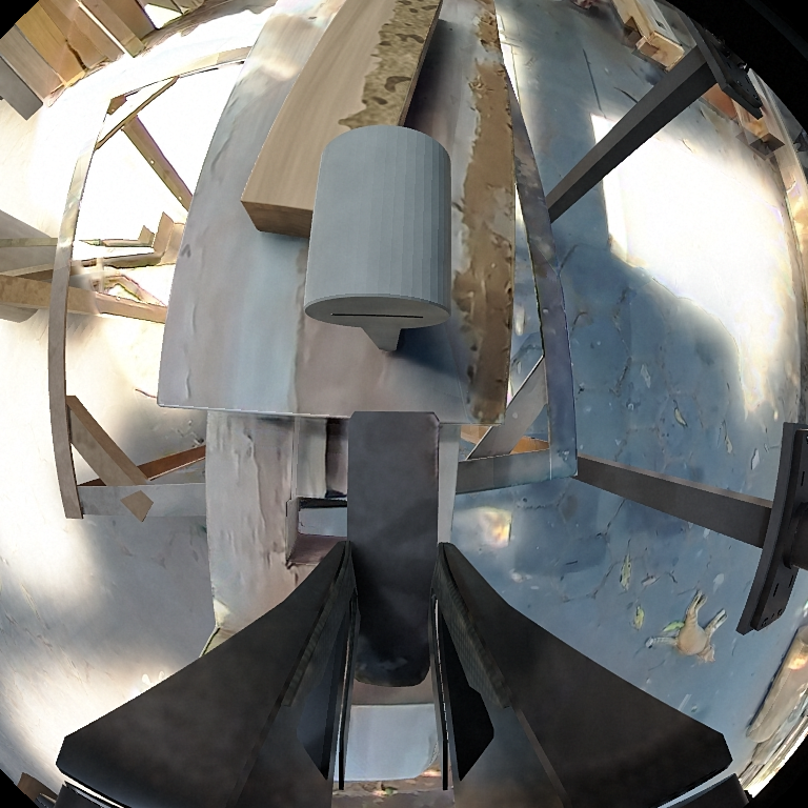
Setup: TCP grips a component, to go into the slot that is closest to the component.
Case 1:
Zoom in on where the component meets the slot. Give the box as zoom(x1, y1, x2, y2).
zoom(90, 250, 550, 710)
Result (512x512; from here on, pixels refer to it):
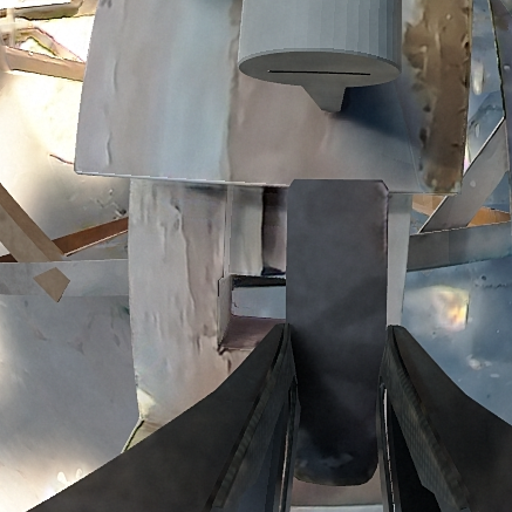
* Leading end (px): (338, 178)
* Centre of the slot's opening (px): (319, 72)
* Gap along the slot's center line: 25 mm
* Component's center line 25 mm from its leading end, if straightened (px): (335, 288)
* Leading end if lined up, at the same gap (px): (315, 177)
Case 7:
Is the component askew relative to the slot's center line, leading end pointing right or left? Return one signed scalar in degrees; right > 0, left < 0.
-1
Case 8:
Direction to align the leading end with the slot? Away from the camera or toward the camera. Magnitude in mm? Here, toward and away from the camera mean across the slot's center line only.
5 mm away
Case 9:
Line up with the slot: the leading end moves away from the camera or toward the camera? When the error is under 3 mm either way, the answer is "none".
Away
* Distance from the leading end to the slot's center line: 7 mm
